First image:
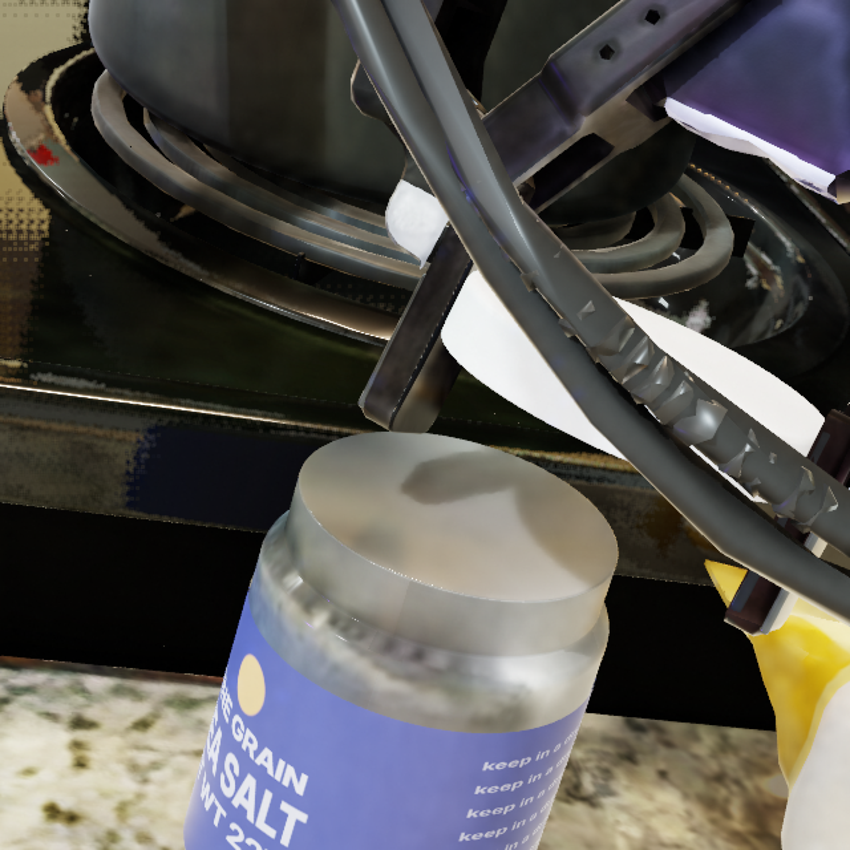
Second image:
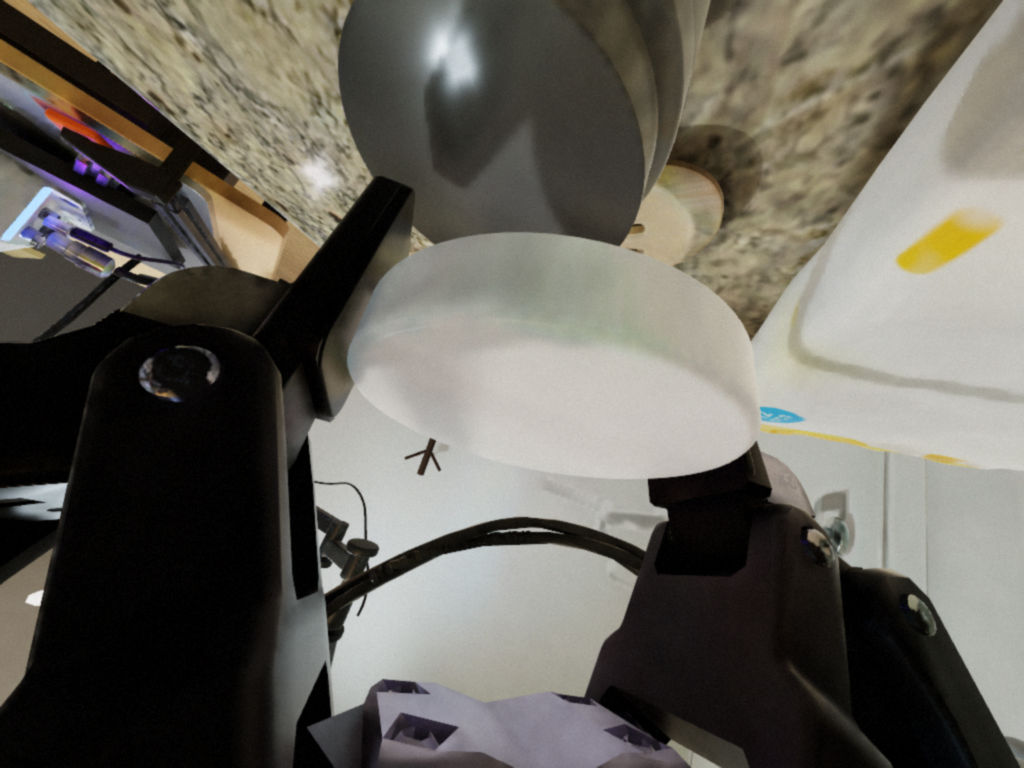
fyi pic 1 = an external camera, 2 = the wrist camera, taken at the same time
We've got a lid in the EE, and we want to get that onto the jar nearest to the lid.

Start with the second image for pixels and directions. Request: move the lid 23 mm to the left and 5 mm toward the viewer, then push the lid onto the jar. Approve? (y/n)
No. Tilt the lid's back end 5° to the left and 11° away from the viewer, pivoting on its leading end. Then make that move, and slide it straight on.
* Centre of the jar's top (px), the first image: (459, 509)
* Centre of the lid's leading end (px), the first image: (622, 409)
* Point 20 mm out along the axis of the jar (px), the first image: (488, 408)
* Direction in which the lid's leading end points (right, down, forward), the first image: [-0.38, 0.89, 0.26]
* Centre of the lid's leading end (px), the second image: (541, 378)
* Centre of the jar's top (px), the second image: (488, 190)
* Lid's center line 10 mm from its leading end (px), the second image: (532, 427)
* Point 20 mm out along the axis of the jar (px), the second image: (450, 273)
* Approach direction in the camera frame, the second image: [0.32, -0.91, 0.25]
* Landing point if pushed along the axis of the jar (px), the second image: (583, 251)
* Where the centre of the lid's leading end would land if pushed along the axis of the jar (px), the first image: (571, 569)
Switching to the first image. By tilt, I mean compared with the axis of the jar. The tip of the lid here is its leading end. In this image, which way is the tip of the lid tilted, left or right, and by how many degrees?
Left, 7 degrees
